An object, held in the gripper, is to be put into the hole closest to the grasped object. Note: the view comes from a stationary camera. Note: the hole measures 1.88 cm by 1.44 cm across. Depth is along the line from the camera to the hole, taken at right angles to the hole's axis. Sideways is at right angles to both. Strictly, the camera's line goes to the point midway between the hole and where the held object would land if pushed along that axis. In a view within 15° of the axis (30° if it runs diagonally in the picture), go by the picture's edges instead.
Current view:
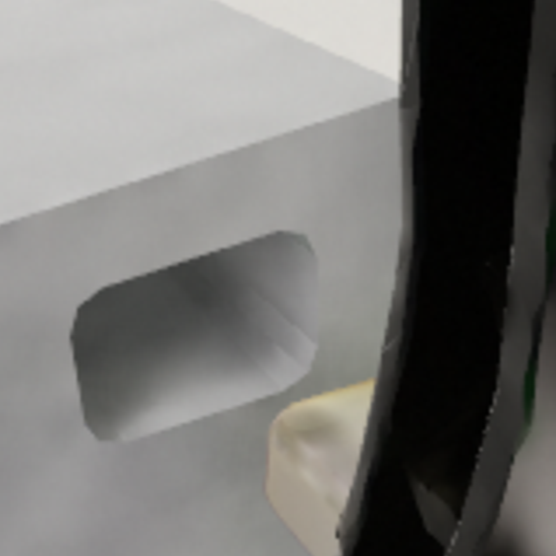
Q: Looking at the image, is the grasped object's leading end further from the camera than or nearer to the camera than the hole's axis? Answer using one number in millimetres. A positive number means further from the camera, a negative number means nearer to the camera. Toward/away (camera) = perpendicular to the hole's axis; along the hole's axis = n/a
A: +8.4
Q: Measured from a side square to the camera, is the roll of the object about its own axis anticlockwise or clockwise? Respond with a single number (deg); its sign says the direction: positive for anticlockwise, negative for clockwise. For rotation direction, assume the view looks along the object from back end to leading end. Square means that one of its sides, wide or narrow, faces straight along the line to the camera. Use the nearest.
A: -35.3
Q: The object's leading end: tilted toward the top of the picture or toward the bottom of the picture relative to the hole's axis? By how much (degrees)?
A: Up, 0.6°
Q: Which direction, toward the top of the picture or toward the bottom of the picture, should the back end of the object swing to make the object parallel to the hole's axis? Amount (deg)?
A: Up, 0.6°
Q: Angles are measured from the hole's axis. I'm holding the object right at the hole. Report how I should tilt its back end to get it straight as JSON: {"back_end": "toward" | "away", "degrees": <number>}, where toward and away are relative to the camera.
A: {"back_end": "toward", "degrees": 5.1}
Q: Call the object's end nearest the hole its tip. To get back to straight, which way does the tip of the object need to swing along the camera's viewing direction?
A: Away from the camera
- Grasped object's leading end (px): (346, 424)
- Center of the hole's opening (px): (197, 341)
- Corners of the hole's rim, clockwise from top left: (64, 299), (316, 218), (318, 379), (89, 454)
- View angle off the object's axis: 55.2°
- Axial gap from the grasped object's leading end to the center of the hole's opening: 7.1 mm
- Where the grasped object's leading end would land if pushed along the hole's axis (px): (290, 371)
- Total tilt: 5.1°
